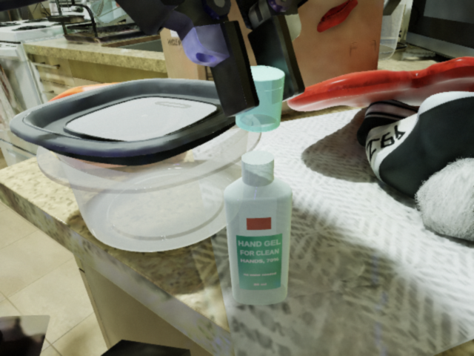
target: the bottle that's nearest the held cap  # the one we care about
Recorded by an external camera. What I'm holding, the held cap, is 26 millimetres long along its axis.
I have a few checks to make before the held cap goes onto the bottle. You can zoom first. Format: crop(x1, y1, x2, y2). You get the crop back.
crop(190, 50, 340, 200)
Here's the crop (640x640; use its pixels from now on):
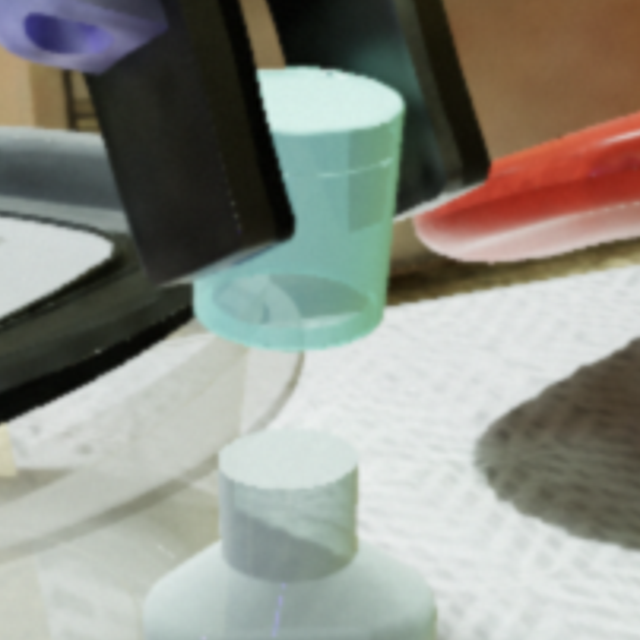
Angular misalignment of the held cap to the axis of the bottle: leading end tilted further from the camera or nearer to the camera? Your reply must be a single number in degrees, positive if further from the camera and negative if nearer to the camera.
5.5
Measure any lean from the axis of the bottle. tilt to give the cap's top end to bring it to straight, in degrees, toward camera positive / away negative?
-5.5°
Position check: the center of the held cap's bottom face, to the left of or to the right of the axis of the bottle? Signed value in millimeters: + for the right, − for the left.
0.5
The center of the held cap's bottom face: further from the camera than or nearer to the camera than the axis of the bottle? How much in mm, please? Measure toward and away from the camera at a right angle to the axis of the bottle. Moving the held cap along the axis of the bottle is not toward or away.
0.1 mm further
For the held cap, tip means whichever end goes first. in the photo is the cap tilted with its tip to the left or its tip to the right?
left
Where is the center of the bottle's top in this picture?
(287, 457)
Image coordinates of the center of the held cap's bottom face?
(288, 310)
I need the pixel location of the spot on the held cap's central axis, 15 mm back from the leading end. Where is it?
(295, 189)
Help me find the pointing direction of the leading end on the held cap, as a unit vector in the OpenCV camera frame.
[-0.01, 0.82, 0.57]
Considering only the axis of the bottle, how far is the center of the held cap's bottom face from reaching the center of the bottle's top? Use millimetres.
19.4 mm
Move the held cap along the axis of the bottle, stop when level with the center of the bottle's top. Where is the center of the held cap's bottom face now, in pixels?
(291, 457)
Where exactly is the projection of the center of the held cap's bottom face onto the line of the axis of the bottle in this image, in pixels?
(284, 310)
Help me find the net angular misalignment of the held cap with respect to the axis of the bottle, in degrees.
6.7
